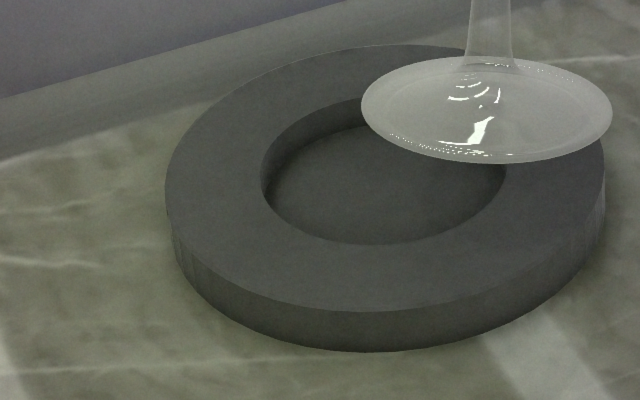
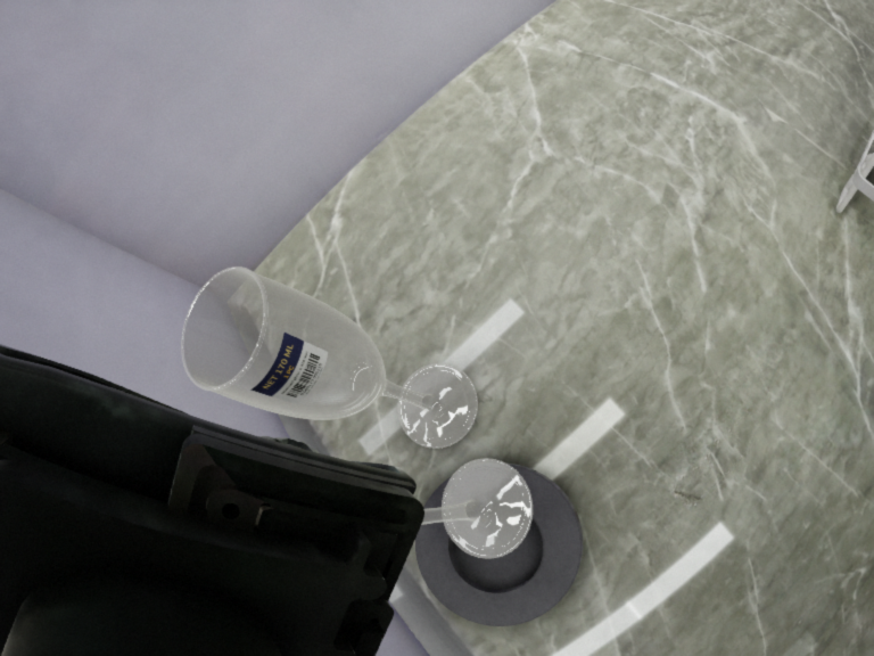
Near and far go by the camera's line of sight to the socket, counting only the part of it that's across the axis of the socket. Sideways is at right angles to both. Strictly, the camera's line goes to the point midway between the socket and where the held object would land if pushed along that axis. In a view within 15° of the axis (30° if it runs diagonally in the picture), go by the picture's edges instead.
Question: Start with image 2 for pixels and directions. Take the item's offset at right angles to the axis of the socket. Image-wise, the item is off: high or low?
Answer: High
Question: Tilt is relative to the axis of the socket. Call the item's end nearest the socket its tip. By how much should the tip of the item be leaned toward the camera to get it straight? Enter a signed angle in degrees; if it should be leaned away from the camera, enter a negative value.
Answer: -10.5°
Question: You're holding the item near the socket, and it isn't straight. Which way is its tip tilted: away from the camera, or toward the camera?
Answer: toward
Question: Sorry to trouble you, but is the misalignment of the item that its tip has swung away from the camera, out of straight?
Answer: No
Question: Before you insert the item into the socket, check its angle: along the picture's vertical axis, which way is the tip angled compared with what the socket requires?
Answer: Down
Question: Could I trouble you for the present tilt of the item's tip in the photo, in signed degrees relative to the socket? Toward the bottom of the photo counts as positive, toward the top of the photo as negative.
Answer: +7.8°
